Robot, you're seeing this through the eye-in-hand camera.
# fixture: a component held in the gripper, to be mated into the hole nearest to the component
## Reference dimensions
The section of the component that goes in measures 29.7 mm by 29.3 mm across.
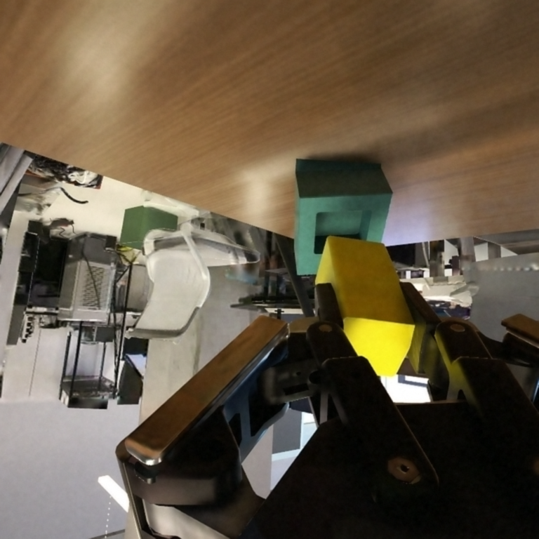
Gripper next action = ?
Swing the component's back end 10° away from the viewer, pivoting on its leading end. Turn it 11° anticlockwise, as seen from its back end. Shift the component 4.9 mm away from the viewer. Then push it straight in.

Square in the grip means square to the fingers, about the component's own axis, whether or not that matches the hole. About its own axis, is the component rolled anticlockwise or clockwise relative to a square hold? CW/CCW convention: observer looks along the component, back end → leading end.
Clockwise

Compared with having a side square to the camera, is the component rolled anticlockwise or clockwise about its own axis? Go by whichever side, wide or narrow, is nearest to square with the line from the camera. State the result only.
Clockwise
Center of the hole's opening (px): [341, 233]
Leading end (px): [348, 263]
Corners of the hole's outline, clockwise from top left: [316, 212], [372, 209], [364, 251], [313, 254]
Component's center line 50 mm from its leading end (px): [367, 332]
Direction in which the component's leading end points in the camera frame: [0.02, -0.57, 0.82]
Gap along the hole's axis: 30.2 mm
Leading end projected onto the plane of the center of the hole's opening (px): [339, 227]
